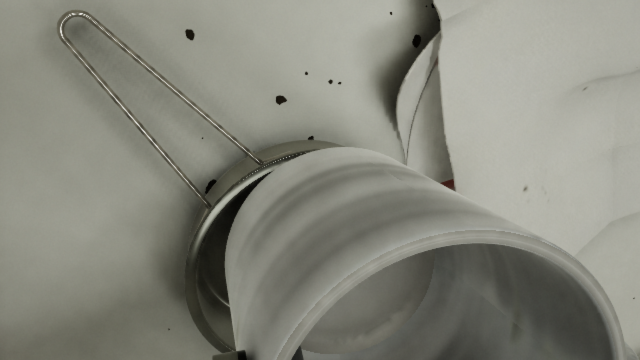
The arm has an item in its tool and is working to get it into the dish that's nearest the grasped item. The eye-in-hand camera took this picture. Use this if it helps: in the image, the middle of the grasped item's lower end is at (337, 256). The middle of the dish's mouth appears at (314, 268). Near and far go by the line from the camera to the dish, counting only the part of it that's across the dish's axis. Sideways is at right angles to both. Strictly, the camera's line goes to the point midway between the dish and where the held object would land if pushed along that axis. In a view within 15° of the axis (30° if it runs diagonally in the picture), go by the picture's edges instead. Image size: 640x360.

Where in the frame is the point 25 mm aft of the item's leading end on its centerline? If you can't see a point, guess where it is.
(357, 283)

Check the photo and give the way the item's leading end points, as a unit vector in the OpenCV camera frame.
[-0.22, -0.22, 0.95]

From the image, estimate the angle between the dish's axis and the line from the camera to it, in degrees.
37

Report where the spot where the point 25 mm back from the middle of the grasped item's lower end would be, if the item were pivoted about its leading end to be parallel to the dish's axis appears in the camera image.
(364, 295)

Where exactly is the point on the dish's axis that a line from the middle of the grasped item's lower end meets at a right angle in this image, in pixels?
(323, 284)

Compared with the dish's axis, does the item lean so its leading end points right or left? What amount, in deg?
0°

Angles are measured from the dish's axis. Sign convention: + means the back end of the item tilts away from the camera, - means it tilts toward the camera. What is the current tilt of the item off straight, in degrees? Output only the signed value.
-12

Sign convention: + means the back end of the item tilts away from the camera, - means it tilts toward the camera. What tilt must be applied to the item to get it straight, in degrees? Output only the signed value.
+12

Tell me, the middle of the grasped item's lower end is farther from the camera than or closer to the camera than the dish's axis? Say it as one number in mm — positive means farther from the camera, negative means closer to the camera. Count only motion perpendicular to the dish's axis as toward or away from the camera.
-7.0

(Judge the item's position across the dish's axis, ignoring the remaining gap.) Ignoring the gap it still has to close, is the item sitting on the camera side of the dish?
Yes
